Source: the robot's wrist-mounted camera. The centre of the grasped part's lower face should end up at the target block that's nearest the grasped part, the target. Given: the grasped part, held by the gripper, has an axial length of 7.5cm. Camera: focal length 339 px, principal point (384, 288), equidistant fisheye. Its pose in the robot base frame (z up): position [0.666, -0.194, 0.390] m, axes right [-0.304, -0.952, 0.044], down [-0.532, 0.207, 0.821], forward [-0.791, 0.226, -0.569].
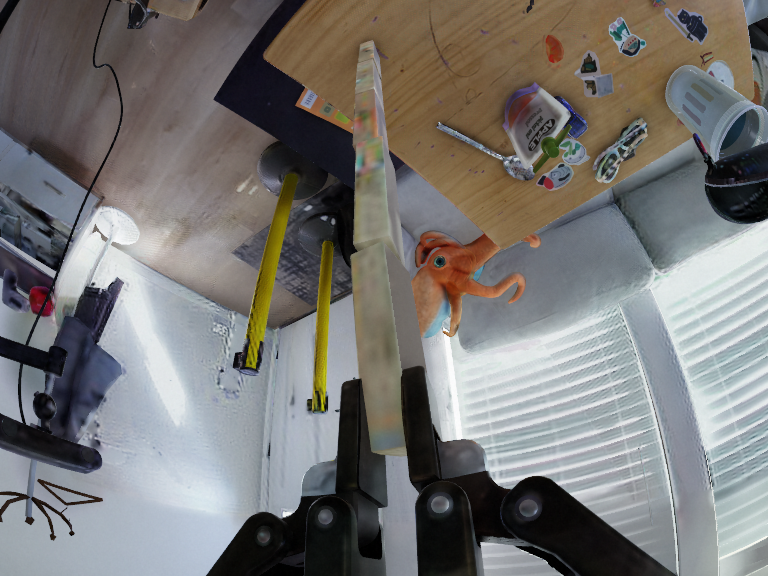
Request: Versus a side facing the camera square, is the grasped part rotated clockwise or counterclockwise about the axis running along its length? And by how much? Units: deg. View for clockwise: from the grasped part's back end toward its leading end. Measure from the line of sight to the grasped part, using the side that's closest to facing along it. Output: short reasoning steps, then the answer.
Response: Across its leading end, its midline runs from (365, 270) to (397, 257)
Square to the camera, that would run from (363, 266) to (399, 261)
So it's rolled about 24° counterclockwise
Answer: 24° counterclockwise

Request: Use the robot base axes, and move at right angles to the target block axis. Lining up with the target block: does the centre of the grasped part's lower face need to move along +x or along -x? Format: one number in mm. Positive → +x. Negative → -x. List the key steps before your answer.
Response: Move right ≈ 0.0 mm, along [-0.28, -0.96, 0.00]
Move farther from the camera ≈ -2.1 mm, along [-0.96, 0.28, 0.00]
x: 0.0 × -0.28 + -2.1 × -0.96 = 2.0 mm
Answer: 2.0

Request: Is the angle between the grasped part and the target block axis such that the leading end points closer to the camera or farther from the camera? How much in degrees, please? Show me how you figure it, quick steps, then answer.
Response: Leading end at (381, 263)
50 mm back along its center line: (394, 379)
If it were straight, that would be at (387, 379)
The difference has a component of 0.2 px farther from the camera
At about 0.96 px/mm, that's 0.2 / 0.96 = 0.2 mm
Its back end leans asin(0.2 / 50) = 0° that way
Answer: 0°

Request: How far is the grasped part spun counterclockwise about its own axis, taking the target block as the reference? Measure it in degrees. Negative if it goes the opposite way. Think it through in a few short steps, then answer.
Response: Across its leading end, its midline runs from (365, 270) to (397, 257)
Matched to the target block, that would run from (364, 268) to (398, 259)
So it's rolled about 10° counterclockwise
Answer: 10

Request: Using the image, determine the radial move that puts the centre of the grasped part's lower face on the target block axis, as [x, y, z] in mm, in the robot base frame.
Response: [2.0, -0.6, 0.0]

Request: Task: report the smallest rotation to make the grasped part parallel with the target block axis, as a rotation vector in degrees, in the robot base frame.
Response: [-3, 1, 0]

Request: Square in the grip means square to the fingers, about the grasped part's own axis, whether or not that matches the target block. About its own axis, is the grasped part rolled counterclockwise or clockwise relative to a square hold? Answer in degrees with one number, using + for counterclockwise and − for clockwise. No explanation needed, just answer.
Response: 11

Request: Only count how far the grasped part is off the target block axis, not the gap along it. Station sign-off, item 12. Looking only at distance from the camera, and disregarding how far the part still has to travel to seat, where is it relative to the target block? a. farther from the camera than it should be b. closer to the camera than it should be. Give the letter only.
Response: a

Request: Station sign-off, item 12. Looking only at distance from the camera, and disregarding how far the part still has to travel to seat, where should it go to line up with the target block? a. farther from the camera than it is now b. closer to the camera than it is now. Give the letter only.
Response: b

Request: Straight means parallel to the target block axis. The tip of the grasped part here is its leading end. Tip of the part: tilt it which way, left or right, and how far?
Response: 3° to the right

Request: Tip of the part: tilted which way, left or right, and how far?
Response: 3° to the left
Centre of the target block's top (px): (380, 259)
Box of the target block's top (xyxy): [352, 234, 406, 279]
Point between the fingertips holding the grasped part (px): (390, 390)
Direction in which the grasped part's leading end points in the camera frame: [-0.10, -0.82, 0.57]
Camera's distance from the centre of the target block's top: 14.0 cm

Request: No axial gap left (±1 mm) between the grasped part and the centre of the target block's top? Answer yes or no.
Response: Yes
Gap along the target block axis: 0.9 mm
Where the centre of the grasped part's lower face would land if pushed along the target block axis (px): (381, 262)
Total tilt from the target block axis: 3°
